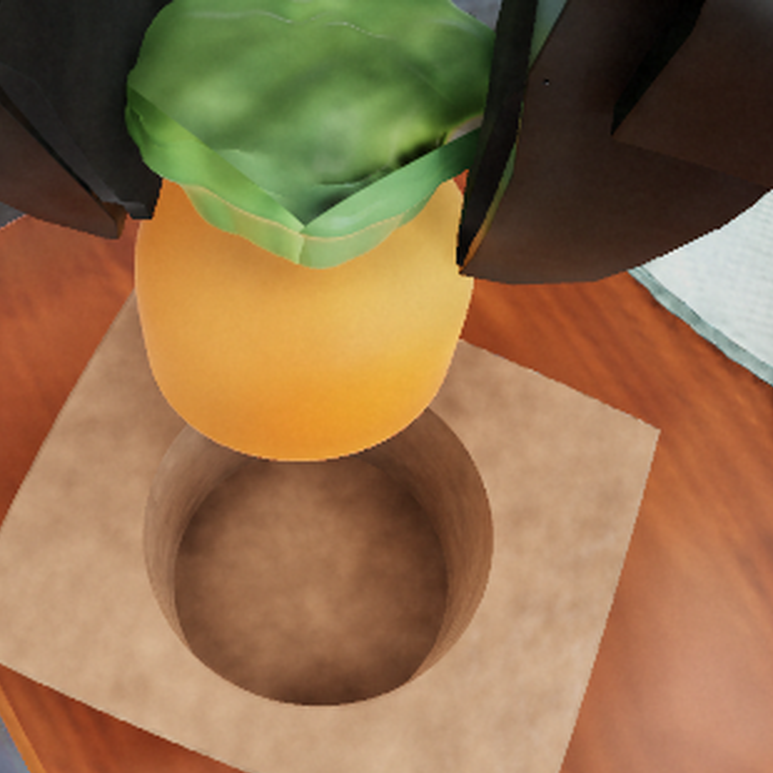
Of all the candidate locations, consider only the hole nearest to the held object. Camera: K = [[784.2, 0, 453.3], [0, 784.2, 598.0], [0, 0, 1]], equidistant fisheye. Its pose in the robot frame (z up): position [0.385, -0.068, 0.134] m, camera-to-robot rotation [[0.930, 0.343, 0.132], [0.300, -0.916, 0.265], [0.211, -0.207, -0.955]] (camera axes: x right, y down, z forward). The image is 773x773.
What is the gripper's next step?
Swing the held object's top 4° nearer to the camera, pivoting on its lower end. Shift the held object 4.7 mm to the right and 23.0 mm nearer to the camera. Then guide it straight in.
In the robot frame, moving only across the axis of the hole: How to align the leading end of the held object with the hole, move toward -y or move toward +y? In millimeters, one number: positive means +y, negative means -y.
-20.7
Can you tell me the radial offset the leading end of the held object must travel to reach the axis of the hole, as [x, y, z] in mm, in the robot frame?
[11.0, -20.7, 0.0]
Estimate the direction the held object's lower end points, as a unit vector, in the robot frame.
[0.03, -0.06, -1.00]
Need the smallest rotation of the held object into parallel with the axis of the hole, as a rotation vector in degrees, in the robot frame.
[4, 2, 0]
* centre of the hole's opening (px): [320, 526]
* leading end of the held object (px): [300, 331]
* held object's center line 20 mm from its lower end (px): [308, 219]
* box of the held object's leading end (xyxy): [149, 223, 448, 465]
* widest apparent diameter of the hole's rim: 350 px
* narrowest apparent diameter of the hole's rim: 336 px
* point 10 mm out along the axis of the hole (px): [324, 498]
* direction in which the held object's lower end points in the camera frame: [-0.20, 0.27, 0.94]
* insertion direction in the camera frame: [-0.21, 0.21, 0.96]
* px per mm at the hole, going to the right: 8.5
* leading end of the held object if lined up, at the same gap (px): [322, 513]
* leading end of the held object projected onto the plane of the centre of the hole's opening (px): [298, 351]
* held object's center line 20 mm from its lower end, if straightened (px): [308, 229]
